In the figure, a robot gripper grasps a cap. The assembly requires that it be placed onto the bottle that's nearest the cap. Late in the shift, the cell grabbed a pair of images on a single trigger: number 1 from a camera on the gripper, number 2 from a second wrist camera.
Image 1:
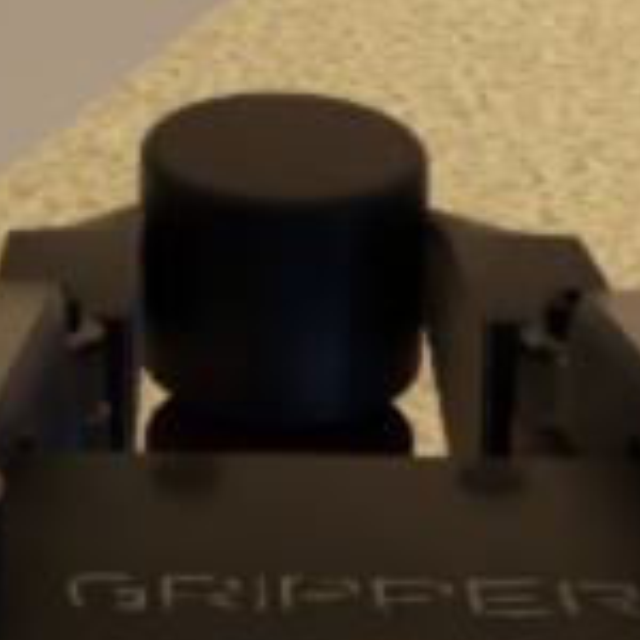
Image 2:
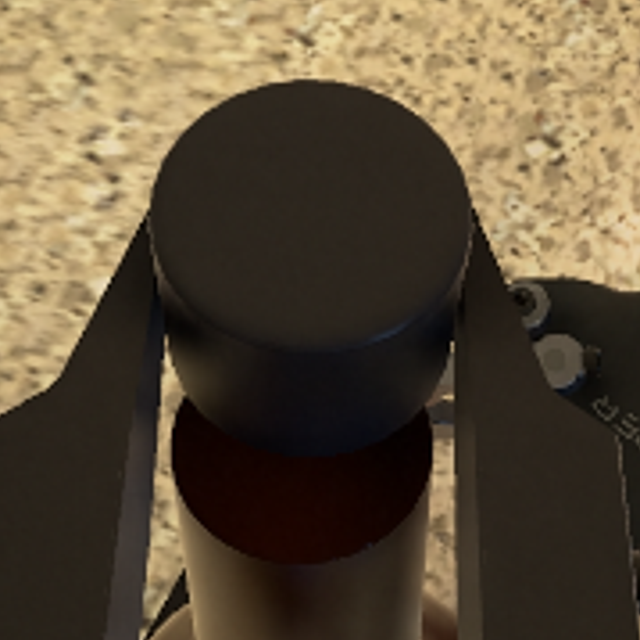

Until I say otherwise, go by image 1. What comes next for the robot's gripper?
Tilt the cap's upper end 5° farther from the camera, pivoting on its leading end. Shift the cap 12.1 mm closer to the camera. Then slide it straight on.
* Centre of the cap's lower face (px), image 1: [279, 348]
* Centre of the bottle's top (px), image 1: [278, 426]
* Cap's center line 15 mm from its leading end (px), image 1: [282, 220]
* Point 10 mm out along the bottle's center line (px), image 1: [278, 334]
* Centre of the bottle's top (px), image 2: [302, 437]
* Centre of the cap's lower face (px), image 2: [310, 324]
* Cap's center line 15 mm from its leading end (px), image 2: [311, 252]
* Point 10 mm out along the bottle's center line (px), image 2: [300, 388]
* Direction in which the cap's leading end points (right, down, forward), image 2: [-0.05, 0.50, 0.86]
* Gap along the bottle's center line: 3.0 mm
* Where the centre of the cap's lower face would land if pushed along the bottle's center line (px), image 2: [310, 340]
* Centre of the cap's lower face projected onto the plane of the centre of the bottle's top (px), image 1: [279, 375]
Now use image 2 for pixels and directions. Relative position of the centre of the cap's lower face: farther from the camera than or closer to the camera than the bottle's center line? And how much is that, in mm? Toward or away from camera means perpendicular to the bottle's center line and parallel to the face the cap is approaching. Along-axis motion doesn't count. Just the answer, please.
12.1 mm farther
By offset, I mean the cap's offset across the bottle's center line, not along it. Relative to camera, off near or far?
Far
